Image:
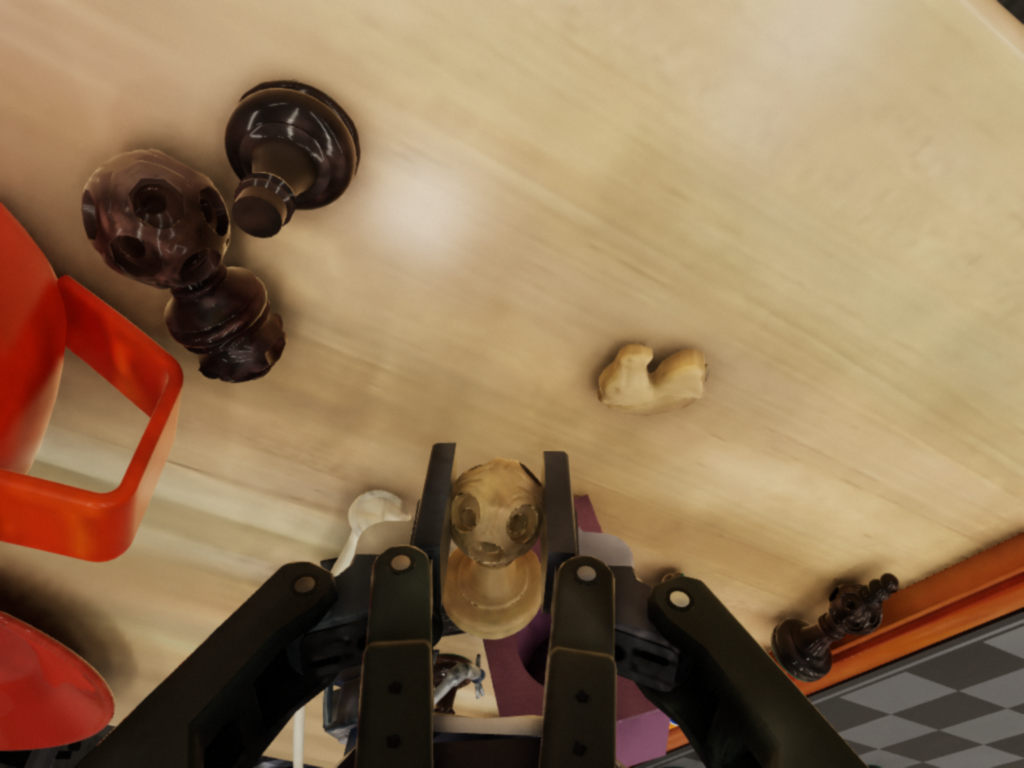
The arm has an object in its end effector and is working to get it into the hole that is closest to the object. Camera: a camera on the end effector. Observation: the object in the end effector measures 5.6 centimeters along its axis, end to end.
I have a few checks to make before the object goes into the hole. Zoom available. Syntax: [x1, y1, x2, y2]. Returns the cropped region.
[310, 398, 680, 768]
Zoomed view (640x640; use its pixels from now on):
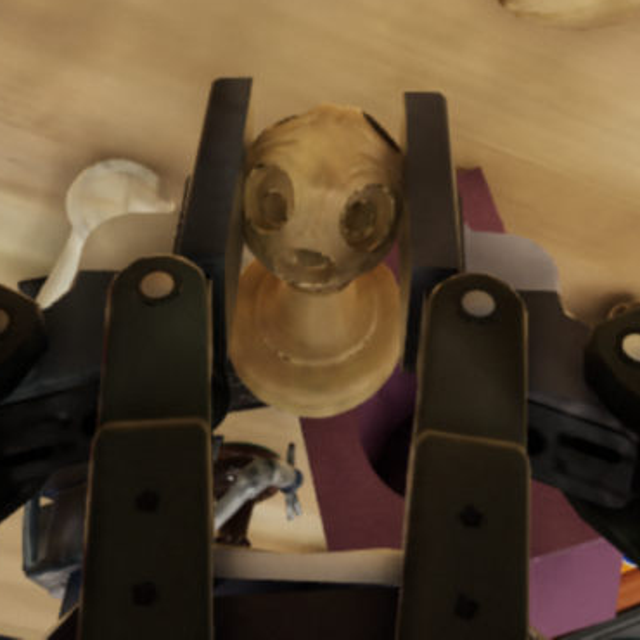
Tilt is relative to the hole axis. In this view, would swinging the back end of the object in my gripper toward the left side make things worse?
No
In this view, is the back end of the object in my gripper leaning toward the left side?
No
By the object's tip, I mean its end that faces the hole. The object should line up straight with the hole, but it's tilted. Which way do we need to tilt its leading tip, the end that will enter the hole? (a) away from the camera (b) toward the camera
b
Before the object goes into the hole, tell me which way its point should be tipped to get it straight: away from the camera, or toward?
Toward
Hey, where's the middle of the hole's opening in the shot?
(446, 417)
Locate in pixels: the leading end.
(316, 335)
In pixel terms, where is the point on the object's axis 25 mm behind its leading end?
(321, 261)
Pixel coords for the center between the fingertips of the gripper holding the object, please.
(326, 131)
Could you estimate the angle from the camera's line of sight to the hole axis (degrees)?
24.7
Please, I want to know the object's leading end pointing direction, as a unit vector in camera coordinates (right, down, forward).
[-0.05, 0.69, 0.72]
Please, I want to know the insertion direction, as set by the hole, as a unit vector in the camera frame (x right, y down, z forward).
[0.11, 0.70, 0.71]
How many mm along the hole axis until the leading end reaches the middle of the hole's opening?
36.1 mm
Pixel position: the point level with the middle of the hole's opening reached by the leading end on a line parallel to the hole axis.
(340, 425)
